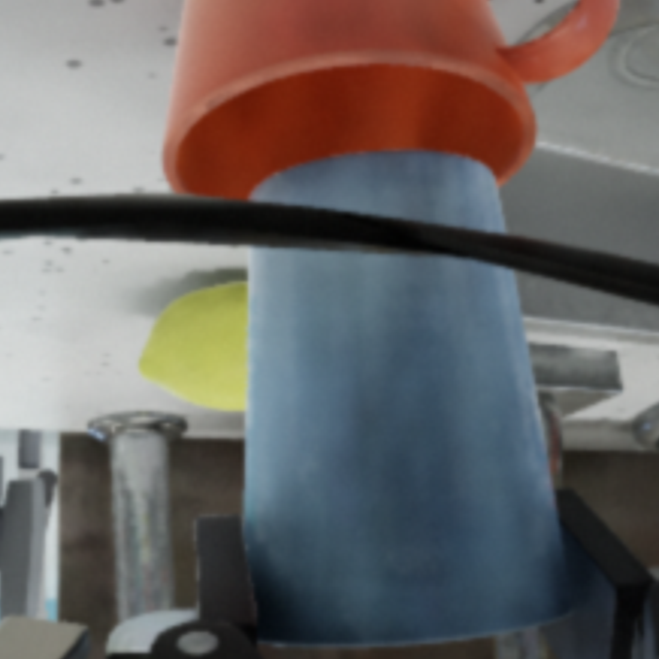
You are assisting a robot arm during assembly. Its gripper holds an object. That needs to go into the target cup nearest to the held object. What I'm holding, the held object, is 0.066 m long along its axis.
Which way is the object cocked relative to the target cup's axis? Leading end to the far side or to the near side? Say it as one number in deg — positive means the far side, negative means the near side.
-10
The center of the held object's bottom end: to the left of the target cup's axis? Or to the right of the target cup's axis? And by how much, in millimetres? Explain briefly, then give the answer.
Leading end at (371, 186), target cup at (351, 160)
Gap along the axis ≈ 4.9 mm
Pushed straight in, it lands at (368, 158)
Its miss has a component of 16.8 px right
Scale that way ≈ 6.44 px/mm
Offset = 16.8 / 6.44 = 2.6 mm
=> Right, 2.6 mm
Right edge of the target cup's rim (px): (524, 142)
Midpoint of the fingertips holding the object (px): (387, 543)
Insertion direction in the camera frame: [-0.05, -0.95, 0.31]
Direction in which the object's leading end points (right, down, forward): [-0.06, -0.99, 0.14]
